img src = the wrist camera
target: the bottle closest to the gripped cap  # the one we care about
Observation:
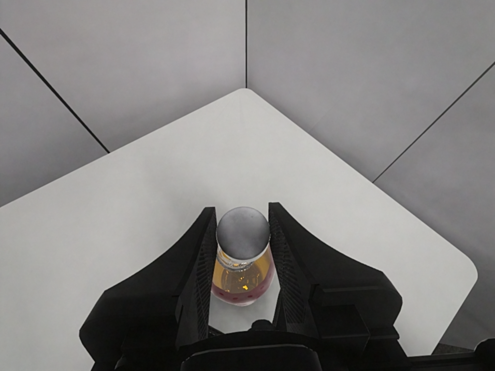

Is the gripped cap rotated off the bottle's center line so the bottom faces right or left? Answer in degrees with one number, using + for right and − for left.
+2.1
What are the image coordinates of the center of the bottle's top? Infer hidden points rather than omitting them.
(235, 241)
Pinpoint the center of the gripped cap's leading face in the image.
(244, 236)
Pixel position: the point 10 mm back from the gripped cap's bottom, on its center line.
(243, 232)
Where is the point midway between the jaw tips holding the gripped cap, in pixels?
(242, 217)
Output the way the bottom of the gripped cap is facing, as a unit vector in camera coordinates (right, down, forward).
[0.03, 0.47, 0.88]
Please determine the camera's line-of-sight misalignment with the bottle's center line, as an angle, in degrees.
15.8
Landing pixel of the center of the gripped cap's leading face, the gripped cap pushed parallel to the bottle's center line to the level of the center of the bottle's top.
(244, 239)
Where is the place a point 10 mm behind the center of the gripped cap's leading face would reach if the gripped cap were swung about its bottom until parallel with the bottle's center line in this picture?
(243, 231)
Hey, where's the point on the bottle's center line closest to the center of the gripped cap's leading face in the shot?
(235, 238)
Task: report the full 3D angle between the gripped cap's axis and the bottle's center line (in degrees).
3.2
